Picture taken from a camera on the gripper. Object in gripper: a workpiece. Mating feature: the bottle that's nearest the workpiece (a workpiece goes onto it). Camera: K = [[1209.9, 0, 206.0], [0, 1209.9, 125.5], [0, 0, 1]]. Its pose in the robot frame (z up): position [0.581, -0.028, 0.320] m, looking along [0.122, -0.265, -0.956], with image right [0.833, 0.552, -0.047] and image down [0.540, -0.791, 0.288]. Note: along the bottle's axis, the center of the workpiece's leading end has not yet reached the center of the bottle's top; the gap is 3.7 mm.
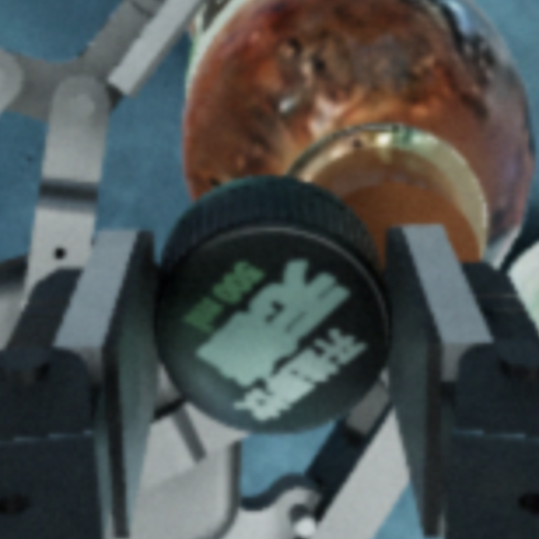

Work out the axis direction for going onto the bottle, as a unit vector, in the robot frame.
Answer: [0.00, 0.00, -1.00]
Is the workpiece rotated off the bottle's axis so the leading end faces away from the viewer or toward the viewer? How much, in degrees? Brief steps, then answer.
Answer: If it were straight, the workpiece would be seen about 24° from end-on
It's seen about 24° from end-on
Its back end leans 24 - 24 = 0°
Answer: 0°
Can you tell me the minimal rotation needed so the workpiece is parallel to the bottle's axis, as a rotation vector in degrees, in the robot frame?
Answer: [0, 0, 0]
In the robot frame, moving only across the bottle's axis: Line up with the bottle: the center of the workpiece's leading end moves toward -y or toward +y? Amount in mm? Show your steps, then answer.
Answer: Move to the right ≈ 16.8 mm, along [0.75, 0.67, 0.00]
Move away from the viewer ≈ 1.9 mm, along [0.67, -0.75, 0.00]
y: 16.8 × 0.67 + 1.9 × -0.75 = 9.8 mm
Answer: 9.8 mm +y
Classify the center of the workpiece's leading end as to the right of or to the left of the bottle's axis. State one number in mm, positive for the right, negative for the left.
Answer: -16.8
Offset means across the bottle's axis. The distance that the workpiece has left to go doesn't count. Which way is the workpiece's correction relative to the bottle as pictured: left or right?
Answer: Right
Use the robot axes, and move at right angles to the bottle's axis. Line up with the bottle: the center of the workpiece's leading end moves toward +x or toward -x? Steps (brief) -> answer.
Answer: Move to the right ≈ 16.8 mm, along [0.75, 0.67, 0.00]
Move away from the viewer ≈ 1.9 mm, along [0.67, -0.75, 0.00]
x: 16.8 × 0.75 + 1.9 × 0.67 = 13.9 mm
Answer: +x
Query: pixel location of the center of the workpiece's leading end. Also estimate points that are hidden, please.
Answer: (269, 279)
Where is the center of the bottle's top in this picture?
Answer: (390, 267)
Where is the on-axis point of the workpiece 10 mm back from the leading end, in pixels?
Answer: (269, 311)
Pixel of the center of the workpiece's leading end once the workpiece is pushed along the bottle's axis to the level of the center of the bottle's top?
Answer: (269, 268)
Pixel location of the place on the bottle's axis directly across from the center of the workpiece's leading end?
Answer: (393, 278)
